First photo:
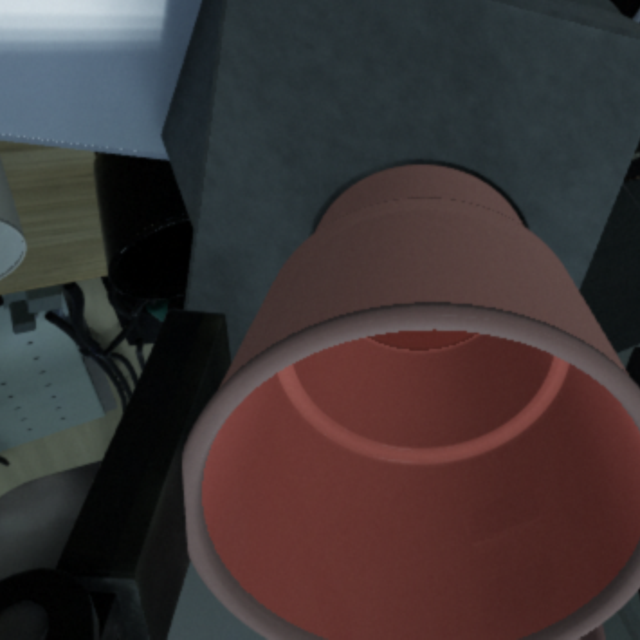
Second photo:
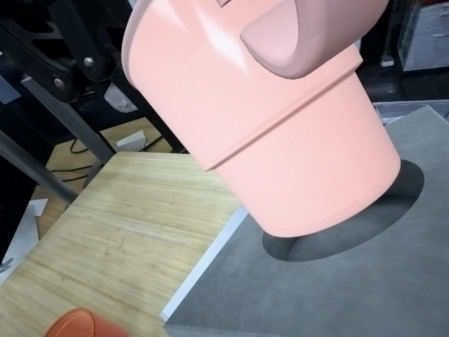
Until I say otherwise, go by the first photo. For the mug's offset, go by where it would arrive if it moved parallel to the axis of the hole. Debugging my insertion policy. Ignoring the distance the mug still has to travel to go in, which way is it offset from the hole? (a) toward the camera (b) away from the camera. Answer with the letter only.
a
